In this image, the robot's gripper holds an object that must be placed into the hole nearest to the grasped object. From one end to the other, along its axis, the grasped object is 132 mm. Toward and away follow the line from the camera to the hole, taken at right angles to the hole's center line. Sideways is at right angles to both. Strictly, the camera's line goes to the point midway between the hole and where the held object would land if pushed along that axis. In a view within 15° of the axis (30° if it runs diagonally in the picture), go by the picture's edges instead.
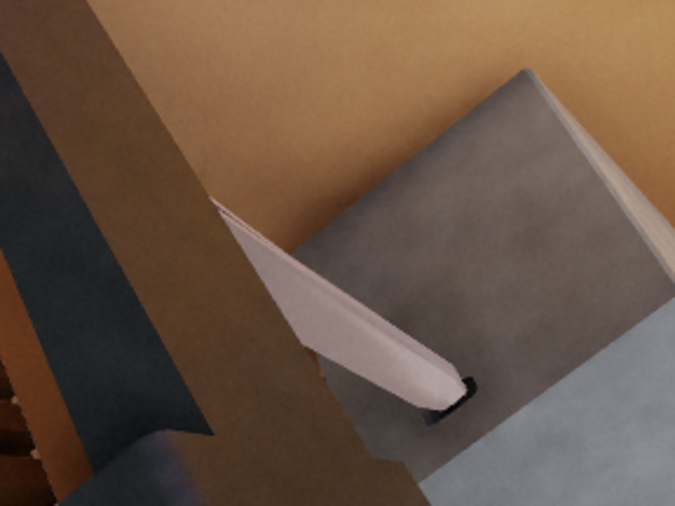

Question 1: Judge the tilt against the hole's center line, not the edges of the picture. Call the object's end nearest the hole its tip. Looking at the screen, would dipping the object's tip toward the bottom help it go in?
Yes
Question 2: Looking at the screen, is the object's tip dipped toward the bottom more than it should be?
No
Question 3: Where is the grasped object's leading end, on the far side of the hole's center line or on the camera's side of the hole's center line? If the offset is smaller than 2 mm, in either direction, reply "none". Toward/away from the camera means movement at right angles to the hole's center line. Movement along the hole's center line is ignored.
camera's side
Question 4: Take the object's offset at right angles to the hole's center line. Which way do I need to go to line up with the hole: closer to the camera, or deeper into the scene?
Deeper into the scene.
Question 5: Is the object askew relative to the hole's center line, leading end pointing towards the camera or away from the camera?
away
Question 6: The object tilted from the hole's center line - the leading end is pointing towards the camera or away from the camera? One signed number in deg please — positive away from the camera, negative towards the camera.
4.5
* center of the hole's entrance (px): [449, 401]
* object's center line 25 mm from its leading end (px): [301, 304]
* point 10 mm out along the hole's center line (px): [395, 359]
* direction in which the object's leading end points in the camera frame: [0.61, 0.46, 0.65]
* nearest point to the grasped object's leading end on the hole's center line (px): [430, 386]
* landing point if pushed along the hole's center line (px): [470, 410]
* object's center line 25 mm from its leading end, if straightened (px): [301, 279]
